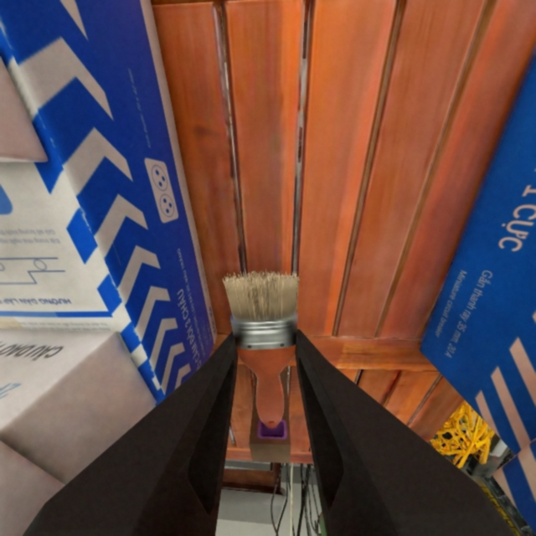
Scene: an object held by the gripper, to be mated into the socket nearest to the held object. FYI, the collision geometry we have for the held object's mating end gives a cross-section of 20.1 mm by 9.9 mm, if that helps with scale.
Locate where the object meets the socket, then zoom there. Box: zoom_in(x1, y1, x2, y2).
zoom_in(220, 360, 320, 460)
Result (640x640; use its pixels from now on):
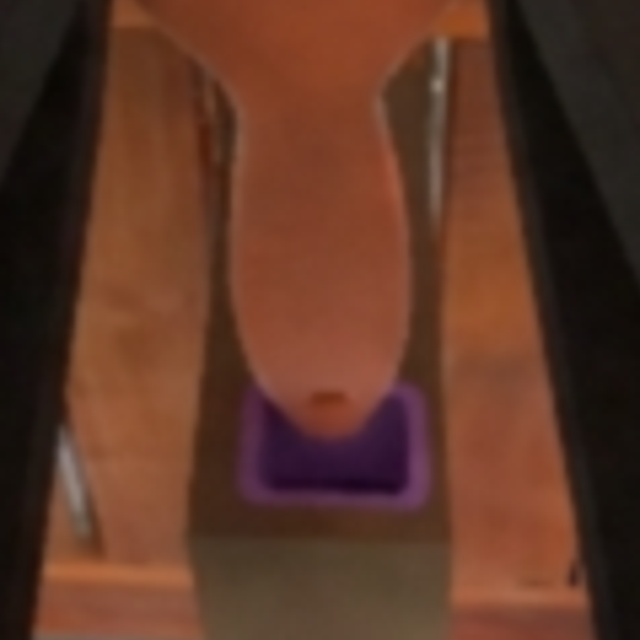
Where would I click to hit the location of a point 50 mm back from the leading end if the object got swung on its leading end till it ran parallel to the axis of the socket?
(318, 202)
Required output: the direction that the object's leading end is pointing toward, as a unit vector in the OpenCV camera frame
[0.04, 0.87, 0.49]
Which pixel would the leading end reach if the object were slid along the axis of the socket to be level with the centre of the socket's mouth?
(331, 413)
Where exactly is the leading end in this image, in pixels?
(330, 407)
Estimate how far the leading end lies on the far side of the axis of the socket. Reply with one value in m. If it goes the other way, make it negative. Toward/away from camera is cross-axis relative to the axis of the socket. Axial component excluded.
0.0031
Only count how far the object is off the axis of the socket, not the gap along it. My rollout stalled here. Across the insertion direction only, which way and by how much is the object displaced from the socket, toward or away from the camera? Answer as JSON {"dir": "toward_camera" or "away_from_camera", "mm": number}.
{"dir": "away_from_camera", "mm": 3.1}
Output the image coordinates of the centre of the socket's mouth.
(333, 440)
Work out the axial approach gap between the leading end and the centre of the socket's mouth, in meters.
0.0016 m
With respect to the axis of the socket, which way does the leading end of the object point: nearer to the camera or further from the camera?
further
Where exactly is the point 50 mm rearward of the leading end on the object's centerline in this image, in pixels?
(318, 233)
